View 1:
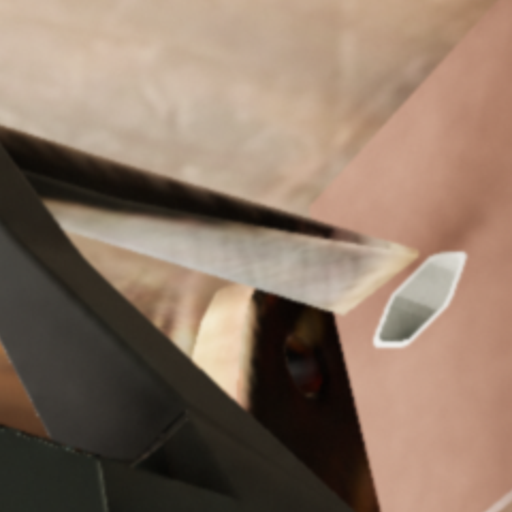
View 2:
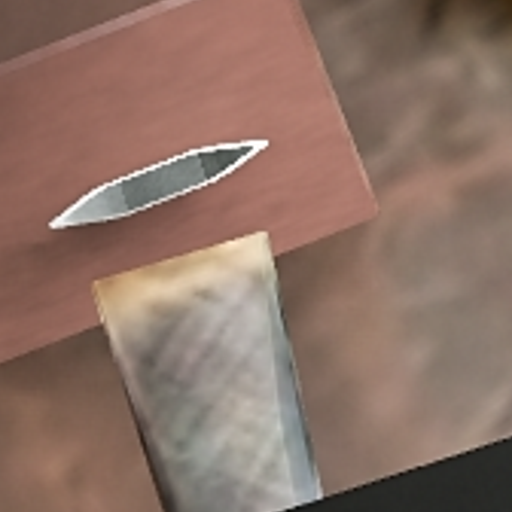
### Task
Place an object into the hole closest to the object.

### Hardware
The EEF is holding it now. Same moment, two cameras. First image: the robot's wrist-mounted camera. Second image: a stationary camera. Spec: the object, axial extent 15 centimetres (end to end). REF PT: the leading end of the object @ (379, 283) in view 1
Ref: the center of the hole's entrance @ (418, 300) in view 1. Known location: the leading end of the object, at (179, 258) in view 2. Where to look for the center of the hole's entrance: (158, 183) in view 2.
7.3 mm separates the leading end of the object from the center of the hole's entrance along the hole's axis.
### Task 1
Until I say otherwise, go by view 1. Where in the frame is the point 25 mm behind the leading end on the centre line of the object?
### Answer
(240, 241)

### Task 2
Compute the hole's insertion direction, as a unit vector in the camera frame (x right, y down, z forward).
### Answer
[0.87, 0.35, 0.36]

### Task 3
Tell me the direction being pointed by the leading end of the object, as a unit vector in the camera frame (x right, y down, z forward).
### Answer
[0.83, 0.29, 0.48]

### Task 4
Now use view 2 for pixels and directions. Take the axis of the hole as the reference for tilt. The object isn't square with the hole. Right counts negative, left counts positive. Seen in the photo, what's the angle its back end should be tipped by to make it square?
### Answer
-3°

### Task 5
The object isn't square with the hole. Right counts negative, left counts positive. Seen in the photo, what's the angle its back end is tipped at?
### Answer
3°

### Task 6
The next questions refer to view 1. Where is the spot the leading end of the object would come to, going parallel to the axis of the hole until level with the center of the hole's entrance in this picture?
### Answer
(420, 298)

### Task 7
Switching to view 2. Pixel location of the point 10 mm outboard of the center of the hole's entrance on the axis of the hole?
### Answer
(192, 284)

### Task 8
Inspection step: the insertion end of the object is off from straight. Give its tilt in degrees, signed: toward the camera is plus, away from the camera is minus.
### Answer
-7°

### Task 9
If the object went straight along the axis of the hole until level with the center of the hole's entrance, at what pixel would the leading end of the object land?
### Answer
(154, 185)

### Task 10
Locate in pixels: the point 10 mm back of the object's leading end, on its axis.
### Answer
(206, 360)

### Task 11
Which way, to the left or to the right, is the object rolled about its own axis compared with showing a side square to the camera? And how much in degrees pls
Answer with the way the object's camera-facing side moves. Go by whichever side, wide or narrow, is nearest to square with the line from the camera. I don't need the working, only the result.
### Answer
3° left
